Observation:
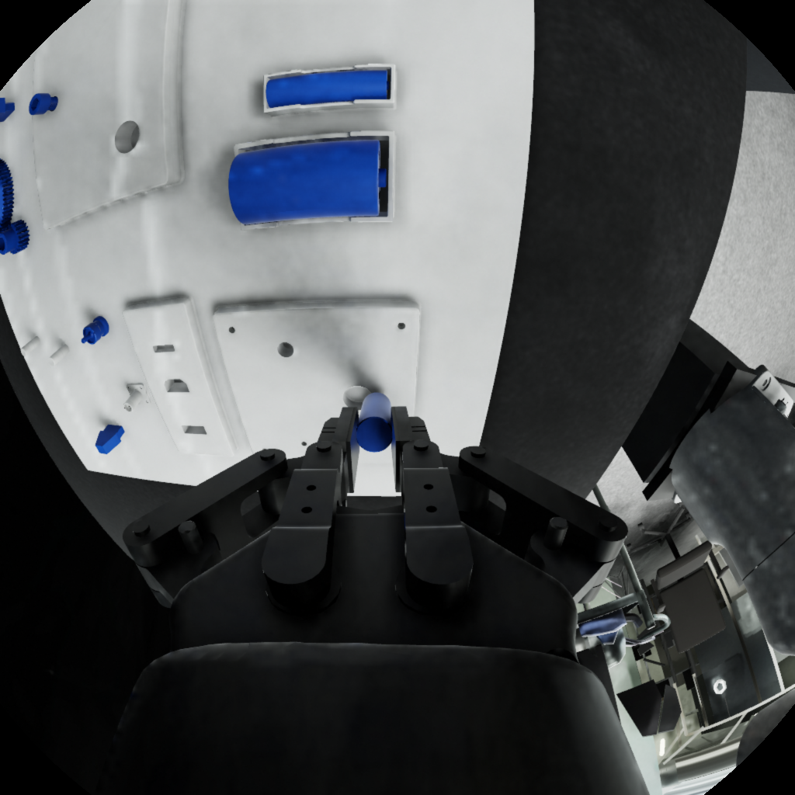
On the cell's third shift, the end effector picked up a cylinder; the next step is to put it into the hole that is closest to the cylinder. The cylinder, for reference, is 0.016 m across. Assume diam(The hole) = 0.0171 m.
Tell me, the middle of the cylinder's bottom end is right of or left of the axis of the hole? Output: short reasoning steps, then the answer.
Leading end at (376, 406), hole at (357, 398)
Gap along the axis ≈ 6.5 mm
Pushed straight in, it lands at (377, 399)
Its miss has a component of 19.2 px right
Scale that way ≈ 1.75 px/mm
Offset = 19.2 / 1.75 = 11.0 mm
So: right
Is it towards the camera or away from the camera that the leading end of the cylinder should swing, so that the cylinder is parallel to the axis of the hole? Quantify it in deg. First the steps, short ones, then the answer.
Leading end at (376, 406)
30 mm back along its center line: (375, 422)
If it were straight, that would be at (375, 444)
The difference has a component of 18.5 px towards the camera
At about 1.52 px/mm, that's 18.5 / 1.52 = 12.2 mm
Its rear end leans asin(12.2 / 30) = 24° that way, so its leading end points away from the camera
So: towards, 24 degrees
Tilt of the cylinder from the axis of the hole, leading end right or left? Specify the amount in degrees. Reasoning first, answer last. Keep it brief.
Leading end at (376, 406)
30 mm back along its center line: (375, 422)
If it were straight, that would be at (375, 444)
The difference has a component of 1.9 px left
At about 2.07 px/mm, that's 1.9 / 2.07 = 0.9 mm
Its rear end leans asin(0.9 / 30) = 2° that way, so its leading end points right
So: right, 2 degrees
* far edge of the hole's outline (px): (357, 410)
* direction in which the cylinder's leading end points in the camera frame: [-0.04, -0.22, 0.97]
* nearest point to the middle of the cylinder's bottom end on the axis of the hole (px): (357, 405)
